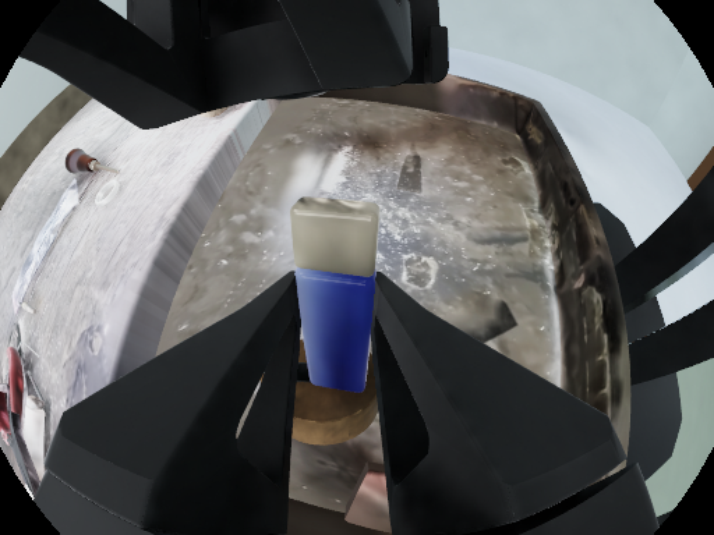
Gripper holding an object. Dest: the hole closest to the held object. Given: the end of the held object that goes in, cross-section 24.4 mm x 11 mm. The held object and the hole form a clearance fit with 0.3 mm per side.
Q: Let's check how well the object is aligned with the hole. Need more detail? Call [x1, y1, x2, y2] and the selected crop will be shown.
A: [210, 130, 480, 400]
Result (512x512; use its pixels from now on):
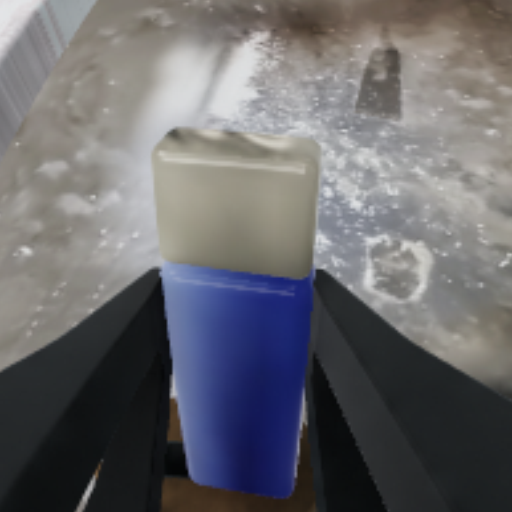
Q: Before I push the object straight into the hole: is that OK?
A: No. Swing the object's rear end 10 deg away from the camera, pivoting on its leading end. Roll it 11 deg counterclockwise, as seen from its rear end. Shift the object 7.5 mm left and 7.1 mm away from the camera. Then slide it straight in.
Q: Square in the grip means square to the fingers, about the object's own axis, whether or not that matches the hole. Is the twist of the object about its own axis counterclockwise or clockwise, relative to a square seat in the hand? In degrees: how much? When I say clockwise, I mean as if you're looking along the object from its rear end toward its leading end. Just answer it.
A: 12 deg clockwise
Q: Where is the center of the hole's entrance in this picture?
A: (210, 460)
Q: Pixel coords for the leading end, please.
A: (243, 477)
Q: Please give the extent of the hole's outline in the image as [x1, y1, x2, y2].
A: [158, 443, 261, 477]
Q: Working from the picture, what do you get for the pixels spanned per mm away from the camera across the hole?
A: 2.8
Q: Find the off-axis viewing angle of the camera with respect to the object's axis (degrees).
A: 33
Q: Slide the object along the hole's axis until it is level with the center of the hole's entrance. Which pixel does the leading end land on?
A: (243, 480)
